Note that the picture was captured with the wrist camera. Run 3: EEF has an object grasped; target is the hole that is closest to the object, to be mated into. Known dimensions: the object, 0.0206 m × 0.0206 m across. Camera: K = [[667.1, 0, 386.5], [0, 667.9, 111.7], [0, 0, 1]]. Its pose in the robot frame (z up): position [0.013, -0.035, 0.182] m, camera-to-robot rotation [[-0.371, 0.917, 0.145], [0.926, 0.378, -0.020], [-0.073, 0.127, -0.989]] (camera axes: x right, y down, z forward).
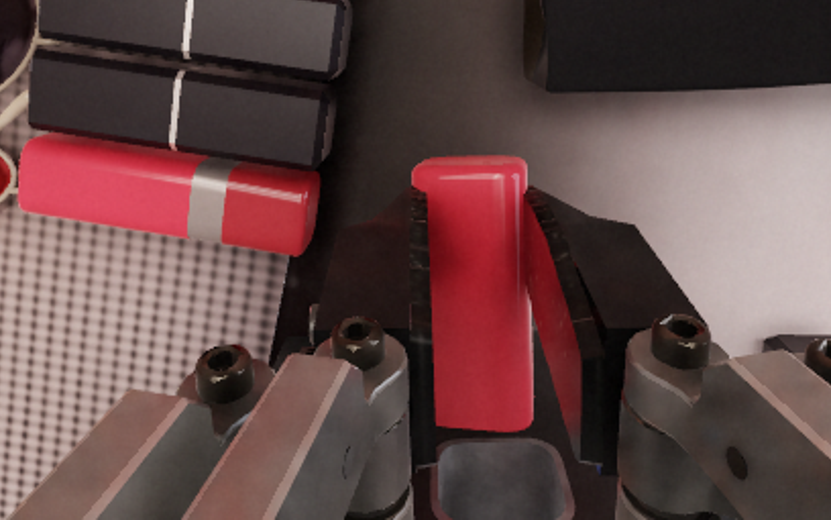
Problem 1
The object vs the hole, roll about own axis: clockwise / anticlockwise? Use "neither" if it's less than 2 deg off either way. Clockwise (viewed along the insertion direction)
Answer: clockwise
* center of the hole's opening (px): (498,479)
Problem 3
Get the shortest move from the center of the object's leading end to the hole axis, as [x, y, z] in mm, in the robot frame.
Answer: [-1.4, 3.0, 0.3]
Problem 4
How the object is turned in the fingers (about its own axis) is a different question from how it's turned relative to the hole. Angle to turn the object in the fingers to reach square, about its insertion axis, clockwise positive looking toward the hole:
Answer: -10°
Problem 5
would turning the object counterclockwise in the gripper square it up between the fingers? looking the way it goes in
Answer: yes
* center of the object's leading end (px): (477,402)
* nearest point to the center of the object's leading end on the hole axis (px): (495,403)
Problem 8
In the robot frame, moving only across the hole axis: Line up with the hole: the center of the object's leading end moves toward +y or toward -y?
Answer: +y
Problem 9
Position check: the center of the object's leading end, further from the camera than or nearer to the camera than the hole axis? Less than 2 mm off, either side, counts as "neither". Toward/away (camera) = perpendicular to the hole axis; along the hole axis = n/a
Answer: neither
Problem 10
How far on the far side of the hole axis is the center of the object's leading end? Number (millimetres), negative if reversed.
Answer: 0.1
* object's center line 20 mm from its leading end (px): (474,297)
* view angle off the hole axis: 54 deg
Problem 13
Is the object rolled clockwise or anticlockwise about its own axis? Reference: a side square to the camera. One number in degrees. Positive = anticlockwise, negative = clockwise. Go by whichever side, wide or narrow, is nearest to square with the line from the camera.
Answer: -6
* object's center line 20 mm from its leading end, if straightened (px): (473,301)
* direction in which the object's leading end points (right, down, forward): [0.03, 1.00, 0.02]
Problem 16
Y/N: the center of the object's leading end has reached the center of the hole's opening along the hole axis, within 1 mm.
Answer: no
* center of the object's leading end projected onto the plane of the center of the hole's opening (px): (481,478)
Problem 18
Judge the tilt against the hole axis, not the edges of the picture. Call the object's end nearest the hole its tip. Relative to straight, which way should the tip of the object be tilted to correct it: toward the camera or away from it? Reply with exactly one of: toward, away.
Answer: away
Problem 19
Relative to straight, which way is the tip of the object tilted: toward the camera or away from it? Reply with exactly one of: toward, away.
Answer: toward
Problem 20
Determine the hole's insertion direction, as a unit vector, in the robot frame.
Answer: [0.90, 0.43, 0.00]
